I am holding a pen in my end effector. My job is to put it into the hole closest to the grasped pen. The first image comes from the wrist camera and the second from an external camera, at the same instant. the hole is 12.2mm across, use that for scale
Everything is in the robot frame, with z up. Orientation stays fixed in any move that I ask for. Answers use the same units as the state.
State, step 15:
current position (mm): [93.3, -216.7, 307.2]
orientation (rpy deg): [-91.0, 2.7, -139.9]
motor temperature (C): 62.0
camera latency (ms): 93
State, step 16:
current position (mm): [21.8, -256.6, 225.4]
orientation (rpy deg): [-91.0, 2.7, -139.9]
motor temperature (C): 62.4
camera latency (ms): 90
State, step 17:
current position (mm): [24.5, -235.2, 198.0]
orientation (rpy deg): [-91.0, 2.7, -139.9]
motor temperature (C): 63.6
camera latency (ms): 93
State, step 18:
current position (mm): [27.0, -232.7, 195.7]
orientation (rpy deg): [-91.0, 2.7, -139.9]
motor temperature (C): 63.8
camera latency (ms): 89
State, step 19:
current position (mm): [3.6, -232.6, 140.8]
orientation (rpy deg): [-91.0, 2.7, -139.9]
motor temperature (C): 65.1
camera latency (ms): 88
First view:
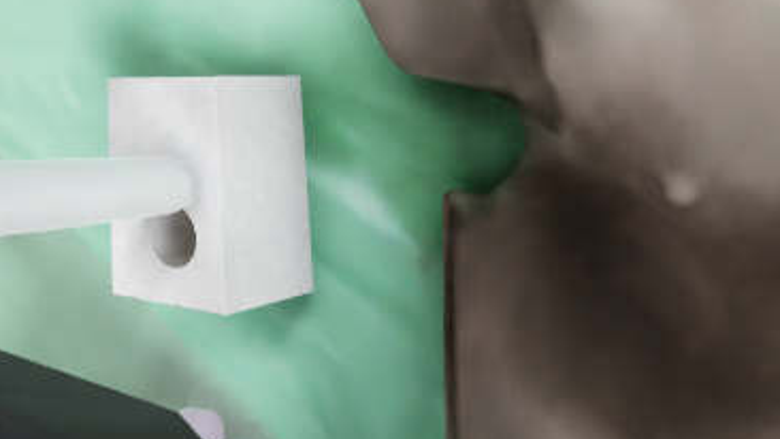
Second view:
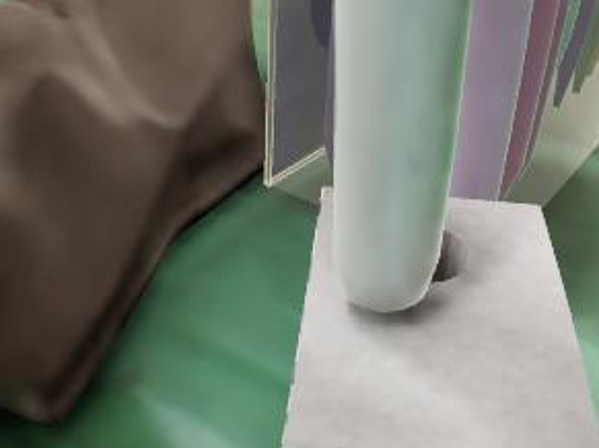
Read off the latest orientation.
[-91.0, 2.7, -139.9]
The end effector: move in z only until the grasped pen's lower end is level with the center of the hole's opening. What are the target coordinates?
[3.6, -232.6, 139.4]
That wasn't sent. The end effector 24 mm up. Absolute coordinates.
[3.6, -232.6, 164.8]
